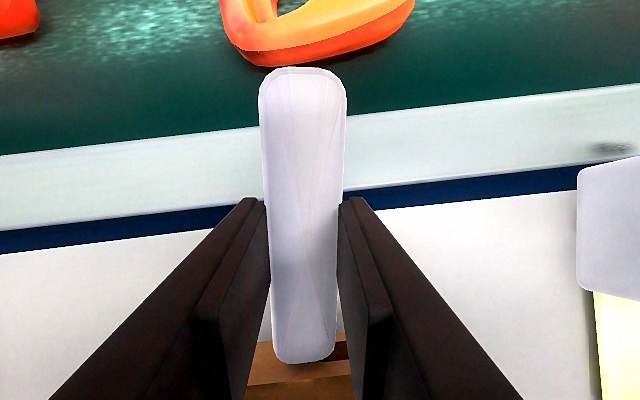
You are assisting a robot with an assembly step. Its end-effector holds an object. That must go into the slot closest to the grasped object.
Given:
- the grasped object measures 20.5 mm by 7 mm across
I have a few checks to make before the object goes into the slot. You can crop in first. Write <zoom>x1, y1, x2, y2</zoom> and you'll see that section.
<zoom>160, 60, 500, 400</zoom>
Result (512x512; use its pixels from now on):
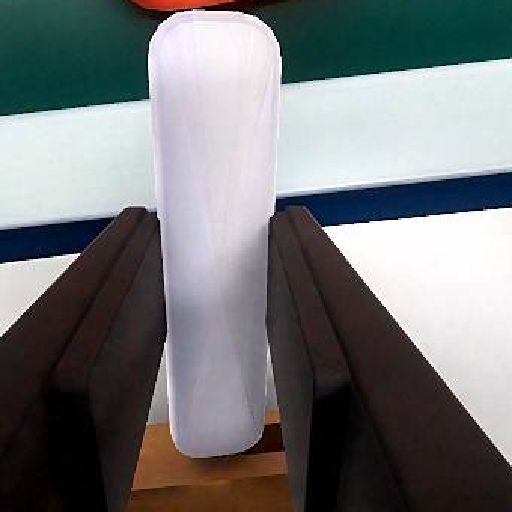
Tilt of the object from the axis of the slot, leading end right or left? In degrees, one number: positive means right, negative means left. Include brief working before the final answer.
Leading end at (218, 446)
50 mm back along its center line: (216, 242)
If it were straight, that would be at (188, 228)
The difference has a component of 29.7 px right
At about 5.19 px/mm, that's 29.7 / 5.19 = 5.7 mm
Its rear end leans asin(5.7 / 50) = 7° that way, so its leading end points left
Answer: -7
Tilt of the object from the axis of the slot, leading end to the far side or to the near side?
Far side
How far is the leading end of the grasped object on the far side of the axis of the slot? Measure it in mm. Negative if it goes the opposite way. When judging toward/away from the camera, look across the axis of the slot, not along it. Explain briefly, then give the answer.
Leading end at (218, 446), slot at (283, 435)
Gap along the axis ≈ 1.1 mm
Pushed straight in, it lands at (218, 450)
Its miss has a component of 5.2 px to the near side
Scale that way ≈ 3.23 px/mm
Offset = 5.2 / 3.23 = 1.6 mm
Answer: -1.6
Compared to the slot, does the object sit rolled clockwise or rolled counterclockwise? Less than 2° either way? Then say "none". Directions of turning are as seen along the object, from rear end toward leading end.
Counterclockwise
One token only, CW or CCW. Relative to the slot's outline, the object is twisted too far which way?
CCW
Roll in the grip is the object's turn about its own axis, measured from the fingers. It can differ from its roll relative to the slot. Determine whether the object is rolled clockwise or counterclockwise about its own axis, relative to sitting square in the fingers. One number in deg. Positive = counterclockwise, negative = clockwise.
7
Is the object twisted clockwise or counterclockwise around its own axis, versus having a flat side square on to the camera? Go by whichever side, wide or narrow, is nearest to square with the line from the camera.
Counterclockwise
